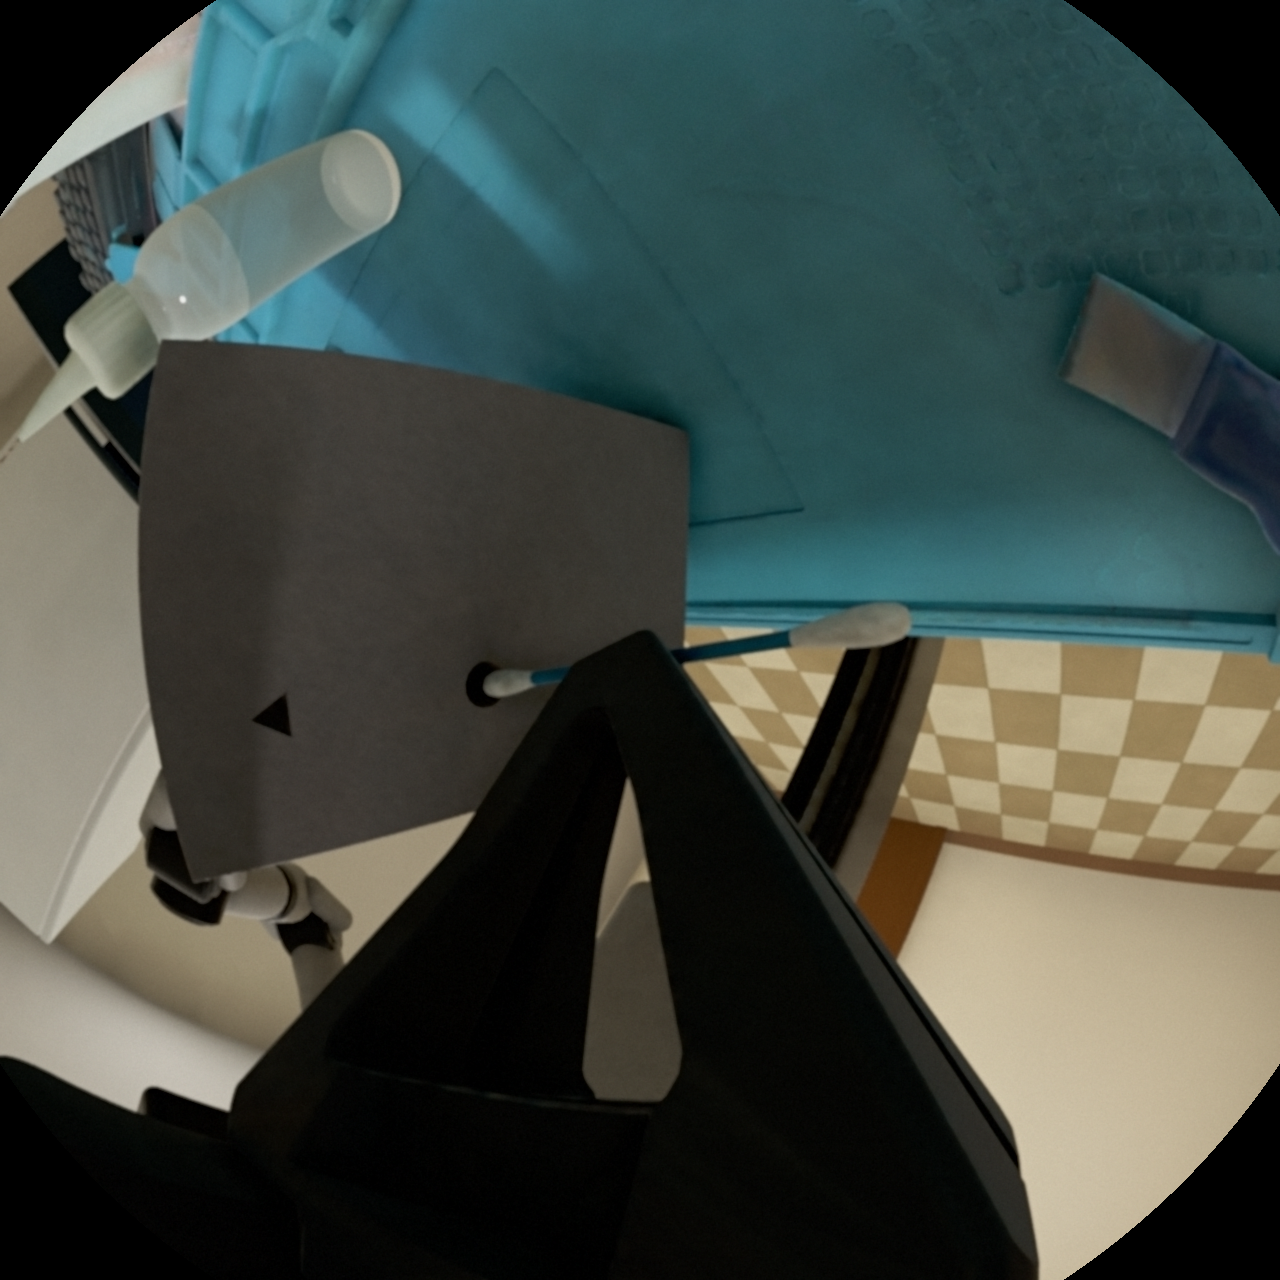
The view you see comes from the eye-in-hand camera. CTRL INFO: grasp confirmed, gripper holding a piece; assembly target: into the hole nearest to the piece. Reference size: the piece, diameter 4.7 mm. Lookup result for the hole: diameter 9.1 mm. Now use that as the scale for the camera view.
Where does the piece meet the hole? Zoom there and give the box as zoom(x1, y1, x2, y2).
zoom(440, 630, 600, 790)
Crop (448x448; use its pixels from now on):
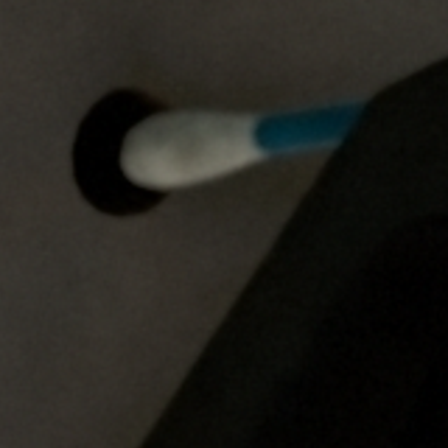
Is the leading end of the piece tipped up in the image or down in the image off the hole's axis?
Down
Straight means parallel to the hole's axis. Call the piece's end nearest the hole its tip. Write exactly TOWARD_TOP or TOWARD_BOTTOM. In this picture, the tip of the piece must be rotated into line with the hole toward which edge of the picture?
TOWARD_TOP
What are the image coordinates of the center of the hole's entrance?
(129, 154)
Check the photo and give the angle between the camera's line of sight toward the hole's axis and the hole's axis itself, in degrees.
31.9
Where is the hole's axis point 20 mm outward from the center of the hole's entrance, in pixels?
(298, 214)
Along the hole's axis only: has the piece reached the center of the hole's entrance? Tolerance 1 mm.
Yes
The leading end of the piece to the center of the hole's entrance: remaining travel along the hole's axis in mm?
0.3 mm
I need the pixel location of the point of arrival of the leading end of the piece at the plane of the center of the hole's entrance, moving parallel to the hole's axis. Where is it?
(131, 154)
